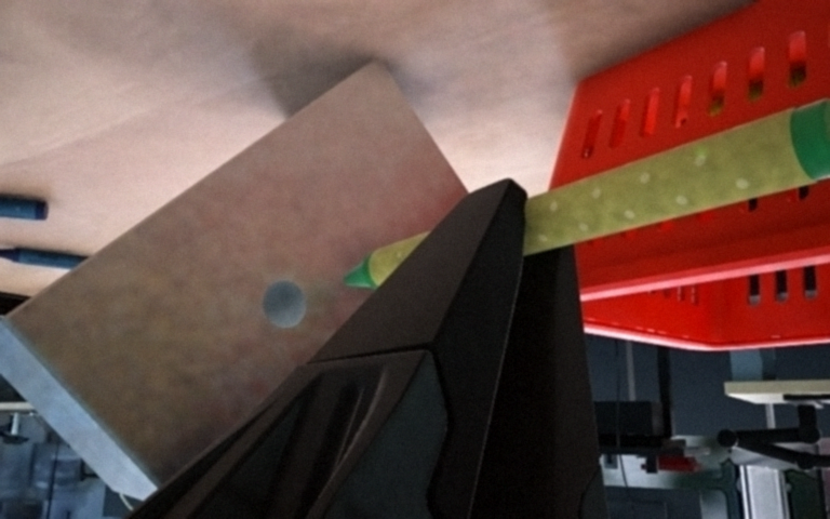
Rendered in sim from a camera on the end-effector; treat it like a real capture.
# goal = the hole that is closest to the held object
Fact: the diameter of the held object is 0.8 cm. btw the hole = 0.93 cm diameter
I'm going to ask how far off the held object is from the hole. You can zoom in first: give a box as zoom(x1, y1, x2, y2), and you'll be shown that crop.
zoom(250, 160, 480, 390)
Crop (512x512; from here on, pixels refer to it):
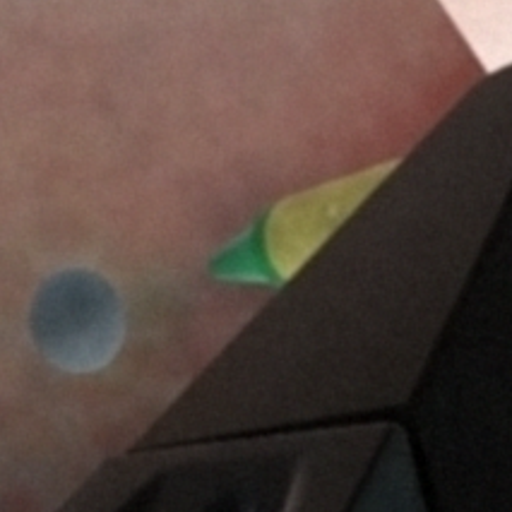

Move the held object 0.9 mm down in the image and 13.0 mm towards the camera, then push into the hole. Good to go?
Yes. It's already straight, so go ahead.

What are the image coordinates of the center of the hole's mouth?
(78, 320)

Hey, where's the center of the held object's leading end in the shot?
(216, 267)

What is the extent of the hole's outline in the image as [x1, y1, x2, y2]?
[29, 268, 125, 372]

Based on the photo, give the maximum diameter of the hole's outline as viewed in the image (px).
106 px

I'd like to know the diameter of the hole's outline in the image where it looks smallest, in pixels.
95 px

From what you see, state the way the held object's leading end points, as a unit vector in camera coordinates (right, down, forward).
[-0.61, 0.18, 0.77]

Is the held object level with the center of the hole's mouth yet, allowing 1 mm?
no

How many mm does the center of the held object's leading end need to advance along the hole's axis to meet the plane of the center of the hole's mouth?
3.6 mm

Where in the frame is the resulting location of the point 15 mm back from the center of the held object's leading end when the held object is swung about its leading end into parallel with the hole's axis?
(309, 238)

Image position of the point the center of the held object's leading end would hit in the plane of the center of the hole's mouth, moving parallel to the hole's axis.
(196, 273)
